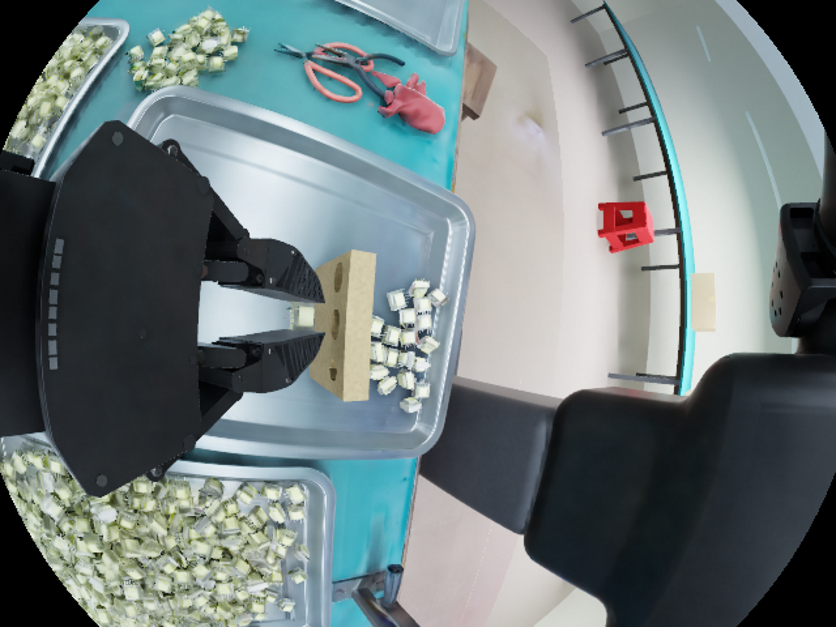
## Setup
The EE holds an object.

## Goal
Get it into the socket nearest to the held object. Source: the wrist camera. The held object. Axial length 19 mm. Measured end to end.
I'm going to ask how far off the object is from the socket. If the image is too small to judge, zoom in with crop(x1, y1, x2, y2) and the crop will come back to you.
crop(250, 260, 390, 400)
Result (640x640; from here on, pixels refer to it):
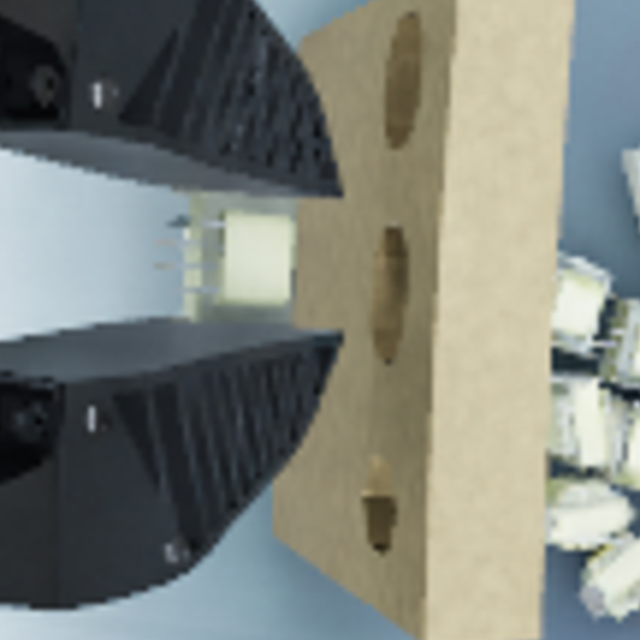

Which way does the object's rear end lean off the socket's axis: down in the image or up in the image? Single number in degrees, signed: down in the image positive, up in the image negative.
0

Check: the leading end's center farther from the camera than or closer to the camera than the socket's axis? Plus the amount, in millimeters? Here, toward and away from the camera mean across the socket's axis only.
Can't tell exactly from this view: probably between 15 mm closer and 3 mm closer. A closer look or another angle would help.

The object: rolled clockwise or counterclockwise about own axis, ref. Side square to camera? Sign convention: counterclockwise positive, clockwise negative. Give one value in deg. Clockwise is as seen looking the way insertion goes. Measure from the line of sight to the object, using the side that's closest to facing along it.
0

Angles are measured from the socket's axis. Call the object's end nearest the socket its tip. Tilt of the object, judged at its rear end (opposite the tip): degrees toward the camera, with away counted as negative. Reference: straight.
8°

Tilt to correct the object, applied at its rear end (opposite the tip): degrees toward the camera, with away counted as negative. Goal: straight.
-8°

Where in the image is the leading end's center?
(288, 262)

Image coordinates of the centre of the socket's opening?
(388, 292)

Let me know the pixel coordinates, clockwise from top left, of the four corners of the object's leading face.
(282, 199), (301, 198), (294, 326), (275, 324)

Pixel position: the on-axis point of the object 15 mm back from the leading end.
(189, 255)

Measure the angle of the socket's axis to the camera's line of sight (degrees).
71°

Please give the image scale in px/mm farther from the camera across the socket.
2.1

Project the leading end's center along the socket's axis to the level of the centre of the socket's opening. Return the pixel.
(407, 270)

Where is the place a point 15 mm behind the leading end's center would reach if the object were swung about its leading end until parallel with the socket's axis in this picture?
(185, 255)
